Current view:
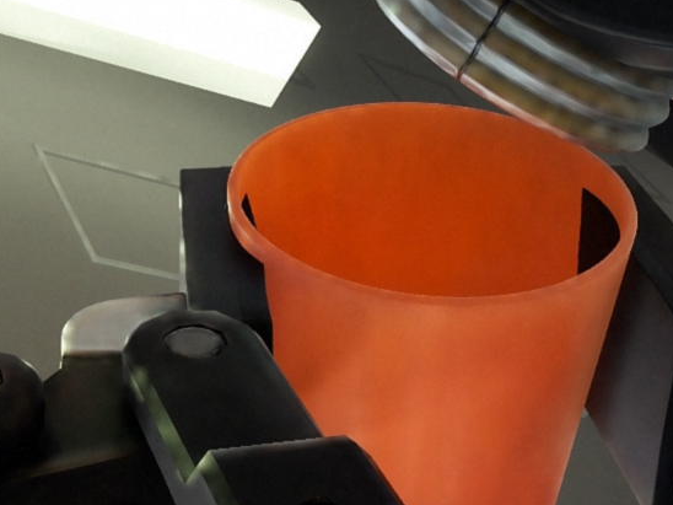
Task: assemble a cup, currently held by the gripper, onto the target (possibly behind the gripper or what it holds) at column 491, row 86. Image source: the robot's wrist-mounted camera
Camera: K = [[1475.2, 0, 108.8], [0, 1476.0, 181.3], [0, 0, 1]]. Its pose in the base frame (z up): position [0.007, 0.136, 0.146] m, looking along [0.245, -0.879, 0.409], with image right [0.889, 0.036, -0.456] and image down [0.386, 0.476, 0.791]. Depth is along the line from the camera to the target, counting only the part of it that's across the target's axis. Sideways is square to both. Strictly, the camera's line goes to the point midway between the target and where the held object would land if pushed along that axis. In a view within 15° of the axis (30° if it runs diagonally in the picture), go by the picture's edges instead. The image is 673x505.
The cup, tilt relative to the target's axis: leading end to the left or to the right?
Left

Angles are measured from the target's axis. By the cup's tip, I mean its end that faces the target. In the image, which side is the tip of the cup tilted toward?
Left

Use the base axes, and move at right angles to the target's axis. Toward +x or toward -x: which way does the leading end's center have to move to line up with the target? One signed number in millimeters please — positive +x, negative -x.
-0.6

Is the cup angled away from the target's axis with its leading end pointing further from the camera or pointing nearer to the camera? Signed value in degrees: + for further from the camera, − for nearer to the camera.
-13.9

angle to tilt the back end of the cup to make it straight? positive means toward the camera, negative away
+13.9°

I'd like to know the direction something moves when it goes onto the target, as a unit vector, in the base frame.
[0.00, 0.00, -1.00]

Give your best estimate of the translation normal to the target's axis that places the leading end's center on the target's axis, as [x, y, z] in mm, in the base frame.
[-0.6, 0.1, 0.0]

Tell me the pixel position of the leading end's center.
(428, 186)

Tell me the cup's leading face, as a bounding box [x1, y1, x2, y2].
[228, 99, 637, 296]

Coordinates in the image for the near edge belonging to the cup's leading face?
(384, 290)

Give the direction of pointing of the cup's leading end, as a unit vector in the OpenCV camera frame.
[-0.03, -0.88, -0.48]

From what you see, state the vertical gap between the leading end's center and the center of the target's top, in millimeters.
12.1 mm

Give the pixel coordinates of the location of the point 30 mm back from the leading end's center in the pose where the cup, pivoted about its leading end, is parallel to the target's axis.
(278, 403)

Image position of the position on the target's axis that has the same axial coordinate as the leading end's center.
(424, 184)

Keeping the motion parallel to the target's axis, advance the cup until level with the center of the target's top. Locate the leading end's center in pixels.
(496, 88)
